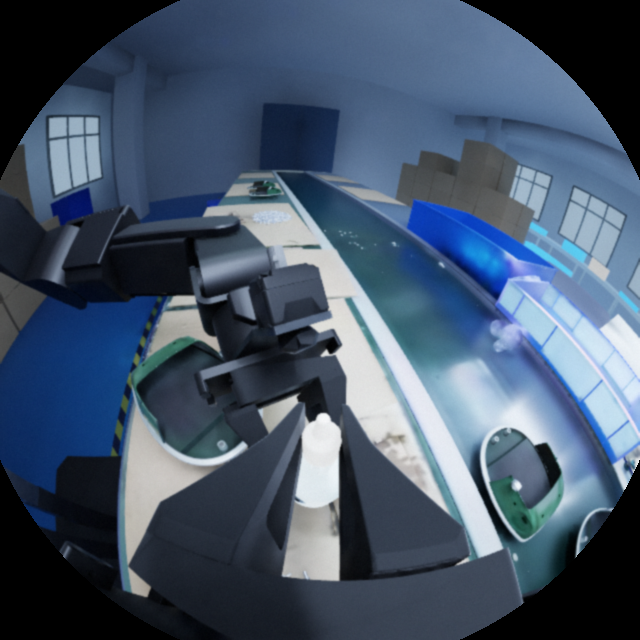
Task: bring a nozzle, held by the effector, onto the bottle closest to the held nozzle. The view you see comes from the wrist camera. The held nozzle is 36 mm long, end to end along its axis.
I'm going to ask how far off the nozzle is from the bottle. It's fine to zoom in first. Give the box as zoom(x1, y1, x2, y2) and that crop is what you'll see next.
zoom(260, 390, 360, 490)
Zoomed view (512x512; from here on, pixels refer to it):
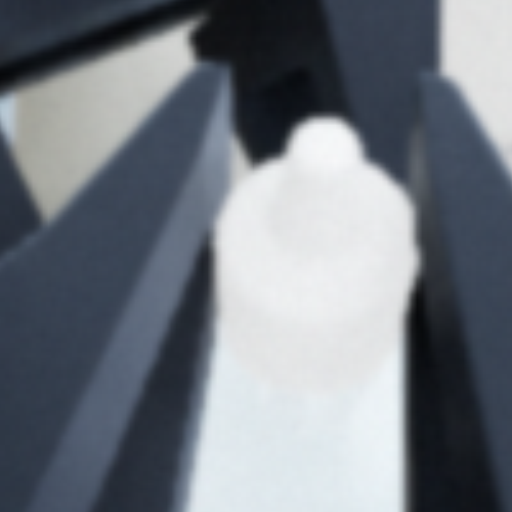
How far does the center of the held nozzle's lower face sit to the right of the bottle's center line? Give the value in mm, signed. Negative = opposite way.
-2.7
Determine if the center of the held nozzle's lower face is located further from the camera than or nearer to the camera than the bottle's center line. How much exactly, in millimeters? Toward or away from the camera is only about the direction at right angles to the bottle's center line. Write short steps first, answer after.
Lower end at (312, 310), bottle at (327, 347)
Gap along the axis ≈ 21.5 mm
Pushed straight on, it lands at (290, 373)
Its miss has a component of 35.7 px nearer to the camera
Scale that way ≈ 8.51 px/mm
Offset = 35.7 / 8.51 = 4.2 mm
Answer: Nearer, 4.2 mm
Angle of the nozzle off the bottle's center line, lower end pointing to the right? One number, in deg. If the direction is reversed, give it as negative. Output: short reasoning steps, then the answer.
Lower end at (312, 310)
30 mm back along its center line: (311, 173)
If it were straight, that would be at (356, 175)
The difference has a component of 42.4 px to the left
At about 14.05 px/mm, that's 42.4 / 14.05 = 3.0 mm
Its upper end leans asin(3.0 / 30) = 6° that way, so its lower end points to the right
Answer: 6
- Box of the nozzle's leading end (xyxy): [218, 228, 405, 396]
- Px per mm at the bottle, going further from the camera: 8.4
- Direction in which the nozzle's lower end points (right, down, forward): [0.00, 0.77, 0.64]
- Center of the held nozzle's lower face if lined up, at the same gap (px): (353, 281)
